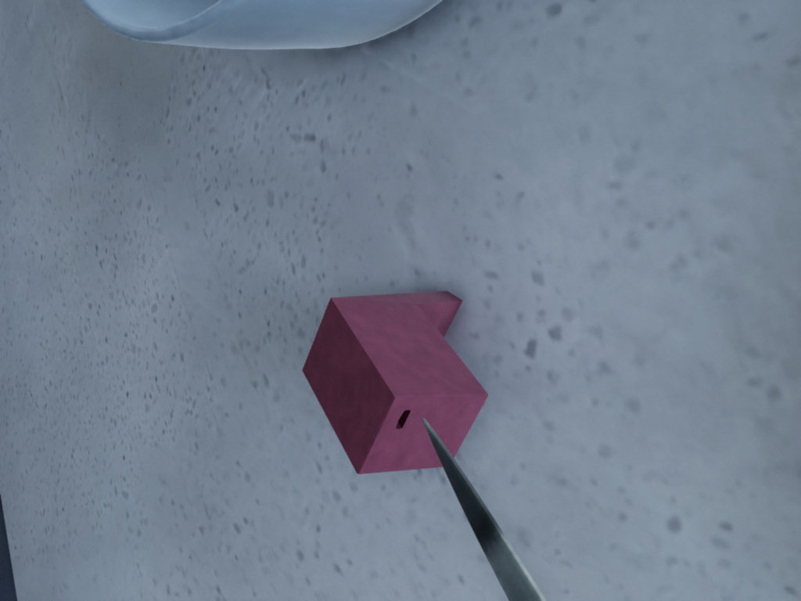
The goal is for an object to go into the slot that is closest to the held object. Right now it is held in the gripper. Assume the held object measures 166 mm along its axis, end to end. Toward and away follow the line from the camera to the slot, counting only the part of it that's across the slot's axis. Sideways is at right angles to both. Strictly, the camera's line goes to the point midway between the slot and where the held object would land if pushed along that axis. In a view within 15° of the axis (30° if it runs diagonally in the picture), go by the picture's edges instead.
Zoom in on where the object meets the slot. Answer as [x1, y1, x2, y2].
[340, 350, 540, 550]
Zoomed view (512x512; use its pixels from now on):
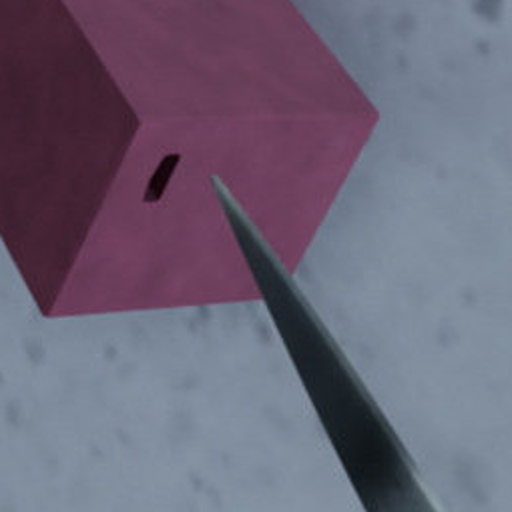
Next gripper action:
Swing the object's back end 4° to the right and 3° away from the viewer, pivoting on its leading end. Move the object 3.7 mm to the left and 6.2 mm away from the viewer. Then slide it straight in.
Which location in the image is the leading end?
(212, 175)
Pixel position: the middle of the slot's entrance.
(160, 178)
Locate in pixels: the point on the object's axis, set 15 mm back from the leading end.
(293, 319)
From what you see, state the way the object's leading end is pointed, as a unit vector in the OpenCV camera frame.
[-0.36, -0.58, 0.73]
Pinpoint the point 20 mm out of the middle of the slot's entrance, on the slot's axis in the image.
(276, 360)
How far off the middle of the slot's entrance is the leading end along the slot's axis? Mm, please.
7.1 mm
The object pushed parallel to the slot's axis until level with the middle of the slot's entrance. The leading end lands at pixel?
(172, 115)
